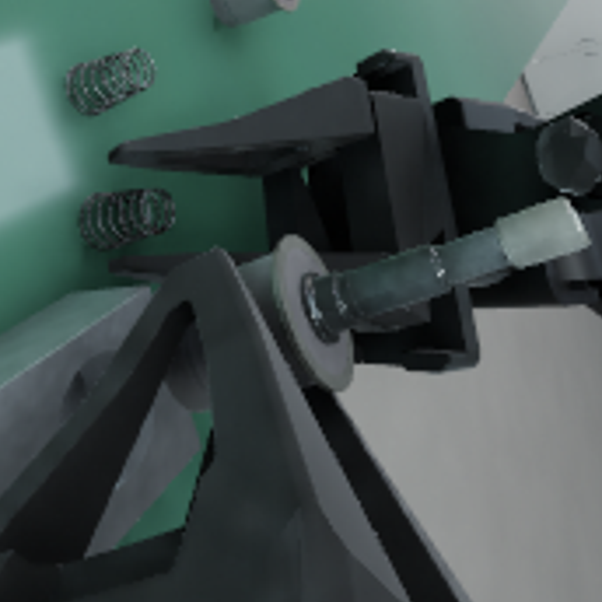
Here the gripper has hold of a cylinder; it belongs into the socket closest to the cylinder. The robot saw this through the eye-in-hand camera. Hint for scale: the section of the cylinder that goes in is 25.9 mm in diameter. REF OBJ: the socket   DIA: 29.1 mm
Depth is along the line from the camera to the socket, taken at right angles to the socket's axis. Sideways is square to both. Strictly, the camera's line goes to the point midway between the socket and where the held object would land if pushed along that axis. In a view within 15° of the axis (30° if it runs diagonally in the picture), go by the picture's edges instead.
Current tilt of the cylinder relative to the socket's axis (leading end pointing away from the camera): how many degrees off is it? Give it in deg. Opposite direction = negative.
-7

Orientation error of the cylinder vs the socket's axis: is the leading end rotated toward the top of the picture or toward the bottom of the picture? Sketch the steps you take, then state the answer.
Leading end at (188, 351)
50 mm back along its center line: (397, 281)
If it were straight, that would be at (400, 350)
The difference has a component of 72.9 px toward the top of the picture
At about 5.88 px/mm, that's 72.9 / 5.88 = 12.4 mm
Its tail end leans asin(12.4 / 50) = 14° that way, so its leading end points toward the bottom of the picture
Answer: Down
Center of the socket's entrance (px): (110, 418)
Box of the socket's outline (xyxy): [58, 349, 154, 493]
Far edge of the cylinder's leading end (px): (218, 356)
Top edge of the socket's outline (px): (116, 349)
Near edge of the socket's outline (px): (59, 418)
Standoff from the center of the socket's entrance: 23.4 mm
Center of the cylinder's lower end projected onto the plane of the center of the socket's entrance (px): (118, 352)
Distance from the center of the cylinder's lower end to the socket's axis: 14.0 mm
